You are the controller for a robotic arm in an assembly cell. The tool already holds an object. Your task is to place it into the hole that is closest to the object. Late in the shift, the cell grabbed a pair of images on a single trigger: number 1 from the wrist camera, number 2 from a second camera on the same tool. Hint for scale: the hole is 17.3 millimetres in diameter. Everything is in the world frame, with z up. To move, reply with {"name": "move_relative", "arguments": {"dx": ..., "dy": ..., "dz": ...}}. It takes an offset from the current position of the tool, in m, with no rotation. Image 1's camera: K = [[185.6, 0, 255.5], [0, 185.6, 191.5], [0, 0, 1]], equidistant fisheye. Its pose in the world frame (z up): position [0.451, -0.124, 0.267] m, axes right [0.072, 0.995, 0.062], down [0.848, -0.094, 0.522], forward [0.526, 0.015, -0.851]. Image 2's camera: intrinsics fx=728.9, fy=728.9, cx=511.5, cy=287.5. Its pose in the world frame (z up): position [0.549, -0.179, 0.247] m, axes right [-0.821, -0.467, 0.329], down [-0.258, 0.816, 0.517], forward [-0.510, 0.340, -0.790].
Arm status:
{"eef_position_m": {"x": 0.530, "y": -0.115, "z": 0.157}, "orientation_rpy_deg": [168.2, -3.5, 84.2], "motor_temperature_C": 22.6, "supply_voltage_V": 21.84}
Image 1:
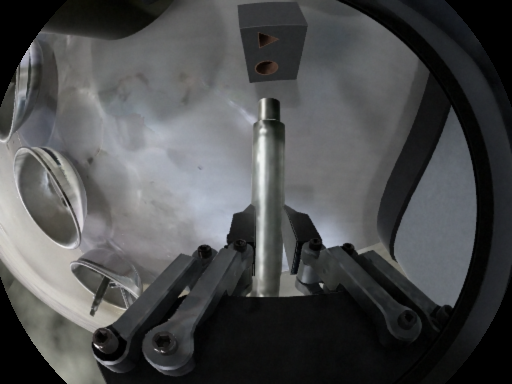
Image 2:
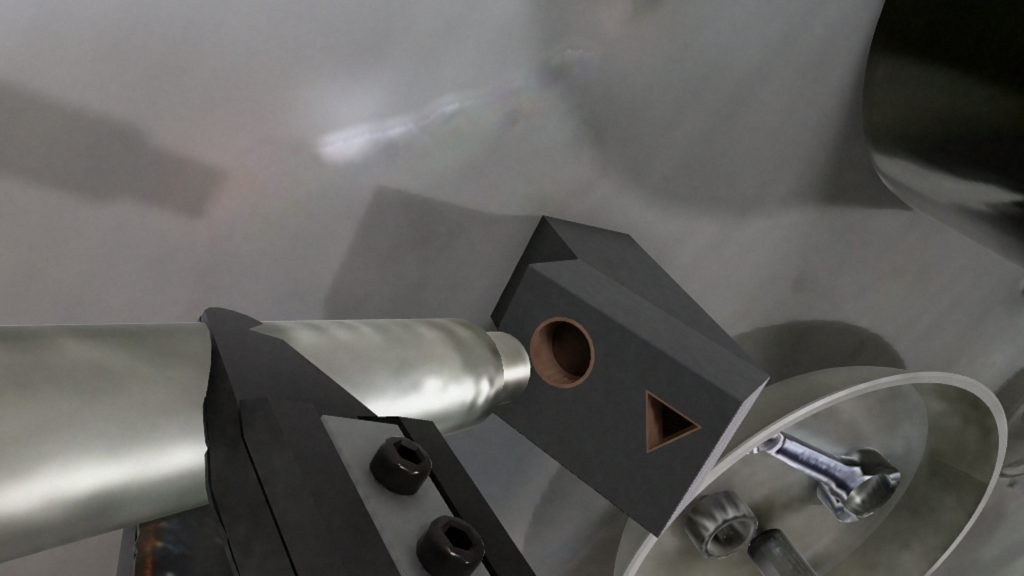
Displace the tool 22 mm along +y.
{"name": "move_relative", "arguments": {"dx": 0.000, "dy": 0.022, "dz": 0.000}}
